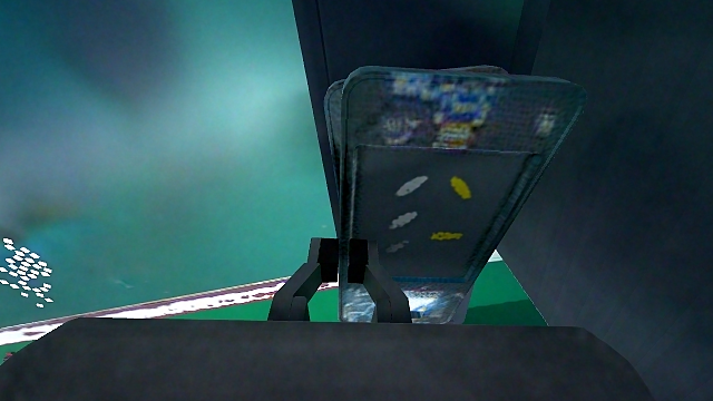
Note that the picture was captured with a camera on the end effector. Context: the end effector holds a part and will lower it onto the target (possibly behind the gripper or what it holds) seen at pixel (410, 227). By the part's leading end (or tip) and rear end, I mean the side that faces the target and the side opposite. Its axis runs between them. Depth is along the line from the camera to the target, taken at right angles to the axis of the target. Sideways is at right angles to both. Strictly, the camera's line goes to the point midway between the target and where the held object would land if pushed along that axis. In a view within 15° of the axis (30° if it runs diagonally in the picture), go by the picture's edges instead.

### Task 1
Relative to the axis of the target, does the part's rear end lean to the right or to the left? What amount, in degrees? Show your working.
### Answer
Leading end at [413, 238]
10 mm back along its center line: [416, 251]
If it were straight, that would be at [417, 250]
The difference has a component of 0.7 px to the left
At about 1.83 px/mm, that's 0.7 / 1.83 = 0.4 mm
Its rear end leans asin(0.4 / 10) = 2° that way, so its leading end points to the right
=> Left, 2°
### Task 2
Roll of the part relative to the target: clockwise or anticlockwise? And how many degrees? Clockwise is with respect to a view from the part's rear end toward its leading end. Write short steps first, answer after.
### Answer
Across its leading end, its midline runs from [339, 235] to [484, 240]
Matched to the target, that would run from [340, 243] to [488, 233]
So it's rolled about 8° clockwise
=> Clockwise, 8°
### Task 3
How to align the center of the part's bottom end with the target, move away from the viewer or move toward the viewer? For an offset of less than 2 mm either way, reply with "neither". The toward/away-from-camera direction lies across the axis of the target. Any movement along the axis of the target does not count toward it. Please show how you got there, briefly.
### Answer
Leading end at [413, 238], target at [410, 227]
Gap along the axis ≈ 13.7 mm
Pushed straight on, it lands at [408, 223]
Its miss has a component of 4.8 px toward the viewer
Scale that way ≈ 1.19 px/mm
Offset = 4.8 / 1.19 = 4.0 mm
=> Away
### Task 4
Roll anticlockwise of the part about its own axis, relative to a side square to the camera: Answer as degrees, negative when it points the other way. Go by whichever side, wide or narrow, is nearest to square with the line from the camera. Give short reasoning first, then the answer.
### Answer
Across its leading end, its midline runs from [339, 235] to [484, 240]
Square to the camera, that would run from [344, 253] to [490, 221]
So it's rolled about 21° clockwise
=> -21
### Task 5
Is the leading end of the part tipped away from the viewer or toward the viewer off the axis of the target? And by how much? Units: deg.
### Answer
Toward, 5°
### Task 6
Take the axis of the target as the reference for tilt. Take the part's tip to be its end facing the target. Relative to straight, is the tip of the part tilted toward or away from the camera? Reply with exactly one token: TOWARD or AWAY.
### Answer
TOWARD
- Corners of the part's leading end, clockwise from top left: [342, 63], [578, 77], [443, 312], [338, 310]
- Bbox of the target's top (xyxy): [319, 63, 517, 311]
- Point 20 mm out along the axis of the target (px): [417, 250]
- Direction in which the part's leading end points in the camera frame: [-0.01, -0.63, 0.78]
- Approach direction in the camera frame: [-0.02, -0.55, 0.83]
